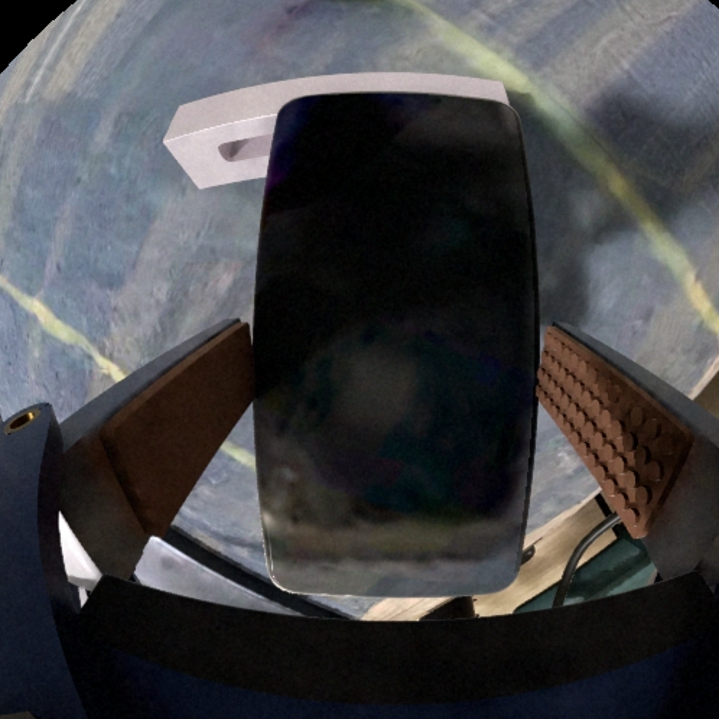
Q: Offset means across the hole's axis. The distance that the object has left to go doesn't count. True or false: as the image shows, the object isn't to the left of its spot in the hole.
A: True
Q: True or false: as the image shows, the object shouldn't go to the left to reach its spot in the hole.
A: False
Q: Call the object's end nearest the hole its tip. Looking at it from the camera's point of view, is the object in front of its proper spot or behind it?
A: front
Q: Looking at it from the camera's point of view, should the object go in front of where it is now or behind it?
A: behind
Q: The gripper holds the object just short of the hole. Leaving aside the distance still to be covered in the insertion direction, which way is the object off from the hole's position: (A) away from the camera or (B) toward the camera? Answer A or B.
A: B
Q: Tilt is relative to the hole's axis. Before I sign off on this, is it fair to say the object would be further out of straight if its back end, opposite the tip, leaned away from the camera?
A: Yes
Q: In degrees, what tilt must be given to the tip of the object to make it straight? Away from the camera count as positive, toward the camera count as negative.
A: +9°
